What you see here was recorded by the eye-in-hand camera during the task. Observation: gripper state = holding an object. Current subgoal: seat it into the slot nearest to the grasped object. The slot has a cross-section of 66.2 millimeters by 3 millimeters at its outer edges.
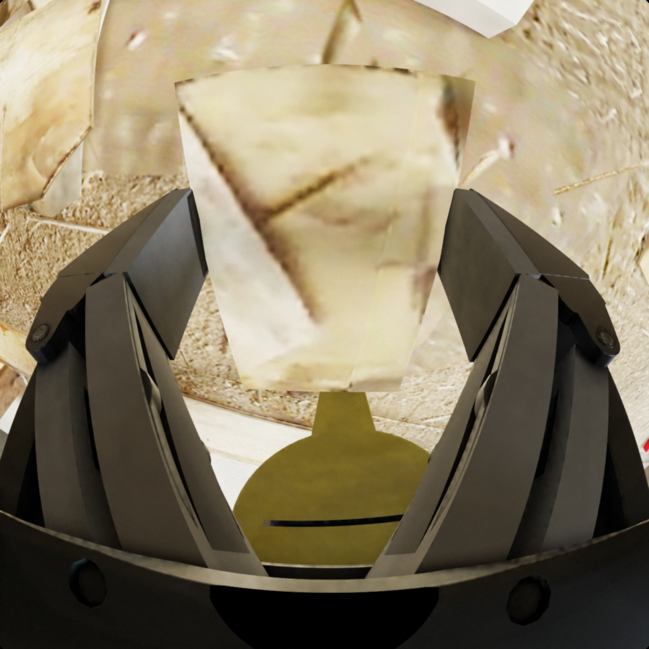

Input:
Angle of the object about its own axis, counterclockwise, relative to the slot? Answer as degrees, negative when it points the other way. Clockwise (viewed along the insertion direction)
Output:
+0.8
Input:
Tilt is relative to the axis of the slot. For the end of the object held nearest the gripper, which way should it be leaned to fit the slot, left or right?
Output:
left
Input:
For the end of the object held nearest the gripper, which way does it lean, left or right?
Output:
right
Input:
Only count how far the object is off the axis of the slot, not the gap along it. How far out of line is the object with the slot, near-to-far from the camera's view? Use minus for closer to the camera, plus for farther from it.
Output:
+36.9 mm
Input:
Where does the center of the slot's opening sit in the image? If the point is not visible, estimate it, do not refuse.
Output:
(346, 522)
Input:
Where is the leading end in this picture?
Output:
(321, 390)
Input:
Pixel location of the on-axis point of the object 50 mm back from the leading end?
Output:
(323, 269)
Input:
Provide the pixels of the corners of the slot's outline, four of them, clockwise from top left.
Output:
(270, 520), (423, 511), (424, 517), (269, 526)
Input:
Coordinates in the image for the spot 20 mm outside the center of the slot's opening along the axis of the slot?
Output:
(342, 505)
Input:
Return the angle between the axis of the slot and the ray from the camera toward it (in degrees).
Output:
20.2°
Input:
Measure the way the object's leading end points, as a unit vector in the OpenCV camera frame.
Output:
[-0.02, 0.83, 0.56]
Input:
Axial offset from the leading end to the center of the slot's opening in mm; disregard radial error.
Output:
46.6 mm
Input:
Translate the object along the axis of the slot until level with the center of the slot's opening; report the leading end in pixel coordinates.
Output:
(333, 454)
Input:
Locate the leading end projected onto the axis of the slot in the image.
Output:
(335, 472)
